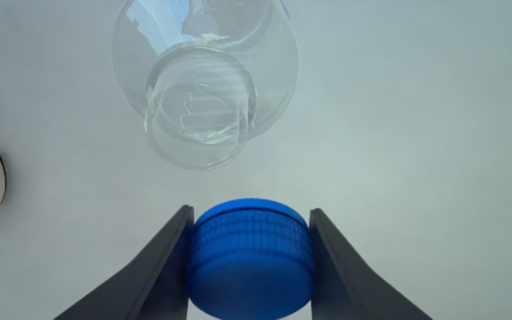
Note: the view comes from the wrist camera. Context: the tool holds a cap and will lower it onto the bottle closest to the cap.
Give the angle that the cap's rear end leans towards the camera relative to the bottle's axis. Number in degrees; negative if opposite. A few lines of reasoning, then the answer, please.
If it were straight, the cap would be seen about 50° from end-on
It's seen about 53° from end-on
Its rear end leans 53 - 50 = 3° farther from the camera, so its leading end points closer to the camera
So: -3
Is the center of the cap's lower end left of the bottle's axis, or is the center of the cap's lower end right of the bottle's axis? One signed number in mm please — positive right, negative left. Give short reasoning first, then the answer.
Leading end at [250, 238], bottle at [196, 131]
Gap along the axis ≈ 13.6 mm
Pushed straight on, it lands at [249, 202]
Its miss has a component of 57.3 px right
Scale that way ≈ 3.59 px/mm
Offset = 57.3 / 3.59 = 16.0 mm
So: 16.0
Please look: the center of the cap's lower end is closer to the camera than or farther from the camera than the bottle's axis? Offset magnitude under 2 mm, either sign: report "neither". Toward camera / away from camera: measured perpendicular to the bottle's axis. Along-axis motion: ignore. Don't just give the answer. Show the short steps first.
Leading end at [250, 238], bottle at [196, 131]
Gap along the axis ≈ 13.6 mm
Pushed straight on, it lands at [249, 202]
Its miss has a component of 67.4 px farther from the camera
Scale that way ≈ 2.76 px/mm
Offset = 67.4 / 2.76 = 24.4 mm
So: Farther
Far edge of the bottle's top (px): [196, 171]
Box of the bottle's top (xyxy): [143, 83, 247, 171]
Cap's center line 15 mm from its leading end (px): [251, 289]
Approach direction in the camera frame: [-0.03, -0.61, 0.79]
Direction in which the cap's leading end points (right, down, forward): [-0.02, -0.65, 0.76]
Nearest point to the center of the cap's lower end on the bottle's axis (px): [189, 164]
